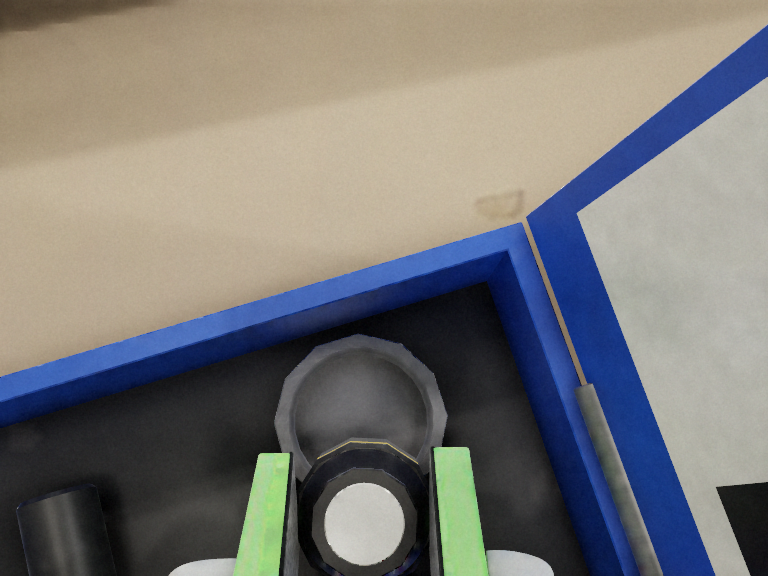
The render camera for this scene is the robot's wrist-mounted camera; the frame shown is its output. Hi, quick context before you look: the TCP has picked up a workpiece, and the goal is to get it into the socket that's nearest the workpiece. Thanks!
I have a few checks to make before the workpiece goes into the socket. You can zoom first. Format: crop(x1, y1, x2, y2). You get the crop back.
crop(180, 196, 560, 576)
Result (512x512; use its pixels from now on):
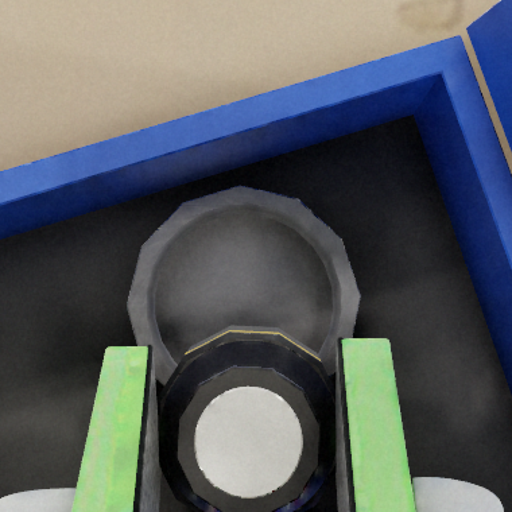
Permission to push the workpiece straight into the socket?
No. Swing the workpiece's upper end 6° toward the top of the picture, pivoting on its lower end. Shift the workpiece 1.2 mm left and 18.1 mm toward the top of the picture. Then push it straight in.
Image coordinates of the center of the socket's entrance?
[244, 301]
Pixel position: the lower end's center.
[250, 413]
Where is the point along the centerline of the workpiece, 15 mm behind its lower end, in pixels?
[249, 429]
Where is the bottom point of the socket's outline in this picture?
[243, 399]
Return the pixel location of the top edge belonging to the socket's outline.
[244, 206]
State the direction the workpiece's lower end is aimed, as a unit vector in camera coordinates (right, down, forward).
[-0.01, 0.12, 0.99]
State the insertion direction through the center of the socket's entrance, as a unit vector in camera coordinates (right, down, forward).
[-0.03, 0.22, 0.97]
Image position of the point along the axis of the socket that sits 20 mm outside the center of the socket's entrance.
[243, 293]
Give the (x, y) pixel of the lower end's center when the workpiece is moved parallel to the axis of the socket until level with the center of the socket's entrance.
[250, 413]
